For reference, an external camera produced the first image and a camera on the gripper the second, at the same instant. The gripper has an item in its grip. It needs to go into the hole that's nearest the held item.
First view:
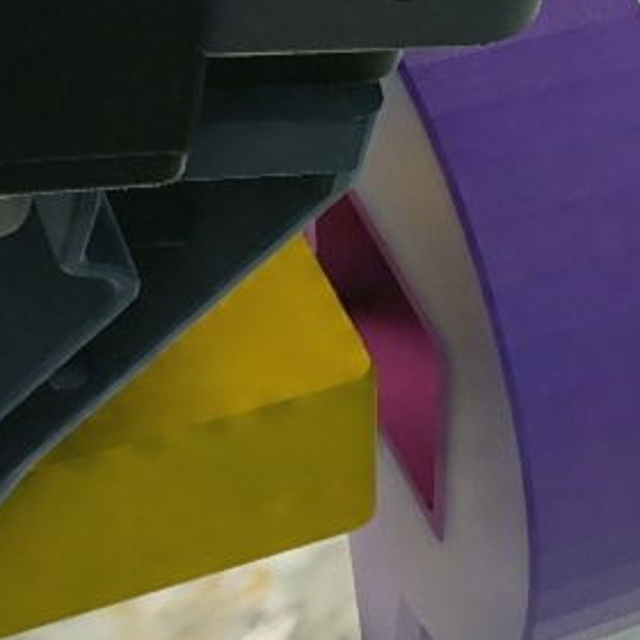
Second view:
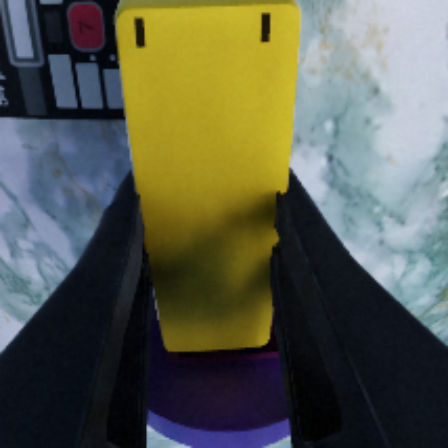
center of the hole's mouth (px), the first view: (372, 326)
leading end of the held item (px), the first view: (328, 348)
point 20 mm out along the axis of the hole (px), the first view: (179, 381)
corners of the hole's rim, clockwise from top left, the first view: (310, 129), (437, 350), (433, 519), (319, 306)
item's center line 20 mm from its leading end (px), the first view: (126, 403)
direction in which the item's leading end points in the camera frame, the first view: [0.90, -0.29, 0.32]
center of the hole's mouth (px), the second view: (226, 322)
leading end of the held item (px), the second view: (214, 321)
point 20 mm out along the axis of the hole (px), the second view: (226, 287)
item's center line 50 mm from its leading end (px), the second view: (210, 211)
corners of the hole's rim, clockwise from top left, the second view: (174, 294), (272, 288), (284, 350), (174, 358)
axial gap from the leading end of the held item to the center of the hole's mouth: 6.1 mm
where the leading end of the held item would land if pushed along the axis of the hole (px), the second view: (214, 330)
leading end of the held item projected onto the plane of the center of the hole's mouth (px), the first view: (386, 331)
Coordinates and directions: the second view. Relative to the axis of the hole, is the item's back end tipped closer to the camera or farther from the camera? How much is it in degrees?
closer, 1°
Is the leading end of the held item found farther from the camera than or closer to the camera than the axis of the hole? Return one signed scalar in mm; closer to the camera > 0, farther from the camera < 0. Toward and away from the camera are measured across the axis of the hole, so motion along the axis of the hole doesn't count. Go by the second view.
+3.1
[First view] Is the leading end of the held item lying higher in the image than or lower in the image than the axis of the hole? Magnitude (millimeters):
lower, 0.9 mm
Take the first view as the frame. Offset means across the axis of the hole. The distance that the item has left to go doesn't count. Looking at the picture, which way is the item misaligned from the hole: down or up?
Down
